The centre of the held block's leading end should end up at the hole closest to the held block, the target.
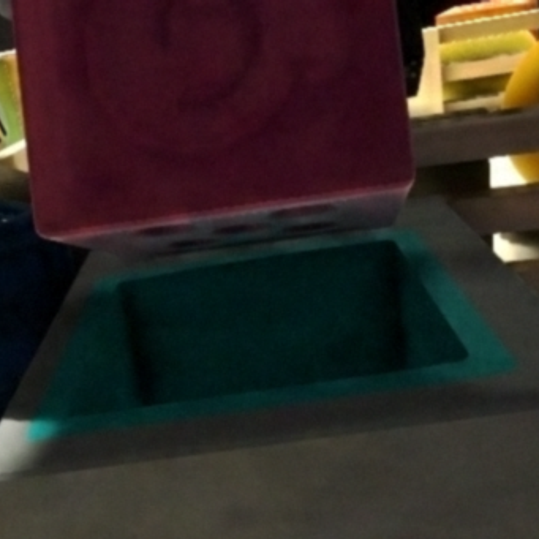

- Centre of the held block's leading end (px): (242, 232)
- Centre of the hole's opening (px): (256, 311)
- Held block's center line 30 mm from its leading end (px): (221, 54)
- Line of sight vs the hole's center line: 68°
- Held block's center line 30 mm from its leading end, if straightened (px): (211, 45)
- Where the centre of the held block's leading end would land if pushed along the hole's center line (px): (255, 311)

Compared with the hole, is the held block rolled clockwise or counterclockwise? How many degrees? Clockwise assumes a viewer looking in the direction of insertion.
Clockwise, 6°

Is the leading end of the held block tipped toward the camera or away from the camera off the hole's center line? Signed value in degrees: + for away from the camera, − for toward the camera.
-23

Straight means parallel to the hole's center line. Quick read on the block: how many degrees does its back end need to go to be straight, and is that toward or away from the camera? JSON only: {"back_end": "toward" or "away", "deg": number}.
{"back_end": "toward", "deg": 23}

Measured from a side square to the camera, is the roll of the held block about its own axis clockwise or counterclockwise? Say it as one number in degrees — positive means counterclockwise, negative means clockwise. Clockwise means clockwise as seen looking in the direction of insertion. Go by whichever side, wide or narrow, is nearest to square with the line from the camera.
-7

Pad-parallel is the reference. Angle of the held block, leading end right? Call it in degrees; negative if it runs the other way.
0

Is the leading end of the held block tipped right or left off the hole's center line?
Left
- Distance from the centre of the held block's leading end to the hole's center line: 0 mm
